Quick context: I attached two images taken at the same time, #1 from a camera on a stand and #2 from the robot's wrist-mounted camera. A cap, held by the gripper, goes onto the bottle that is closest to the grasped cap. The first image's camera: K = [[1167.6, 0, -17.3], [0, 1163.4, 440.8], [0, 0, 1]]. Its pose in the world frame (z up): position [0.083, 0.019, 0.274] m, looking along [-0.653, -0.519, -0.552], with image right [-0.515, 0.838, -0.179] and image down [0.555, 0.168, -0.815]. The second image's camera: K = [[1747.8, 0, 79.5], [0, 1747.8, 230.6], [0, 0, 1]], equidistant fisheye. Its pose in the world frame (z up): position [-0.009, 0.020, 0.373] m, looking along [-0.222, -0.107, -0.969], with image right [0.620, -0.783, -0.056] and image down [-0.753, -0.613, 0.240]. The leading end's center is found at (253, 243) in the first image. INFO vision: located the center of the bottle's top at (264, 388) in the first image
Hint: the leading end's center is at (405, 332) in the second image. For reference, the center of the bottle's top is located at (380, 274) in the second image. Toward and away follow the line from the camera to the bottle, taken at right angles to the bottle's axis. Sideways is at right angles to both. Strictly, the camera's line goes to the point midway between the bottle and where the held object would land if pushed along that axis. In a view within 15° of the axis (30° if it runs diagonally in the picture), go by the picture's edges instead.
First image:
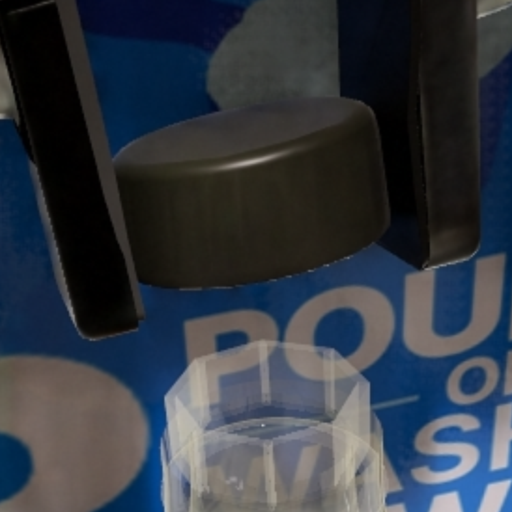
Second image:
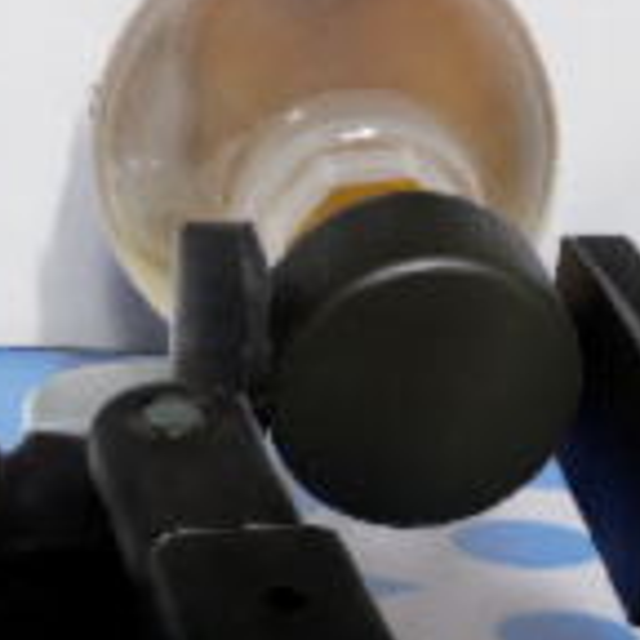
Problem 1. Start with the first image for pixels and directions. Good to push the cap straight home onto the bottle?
Not yet. Swing the cap's back end 5.3° to the right and 9.7° nearer to the camera, pivoting on its leading end. Then guide it straight on.
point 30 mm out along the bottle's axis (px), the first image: (251, 160)
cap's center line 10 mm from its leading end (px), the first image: (240, 158)
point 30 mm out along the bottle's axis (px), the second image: (417, 362)
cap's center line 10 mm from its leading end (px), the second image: (421, 383)
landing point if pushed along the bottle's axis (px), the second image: (382, 277)
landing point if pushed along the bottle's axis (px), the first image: (261, 387)
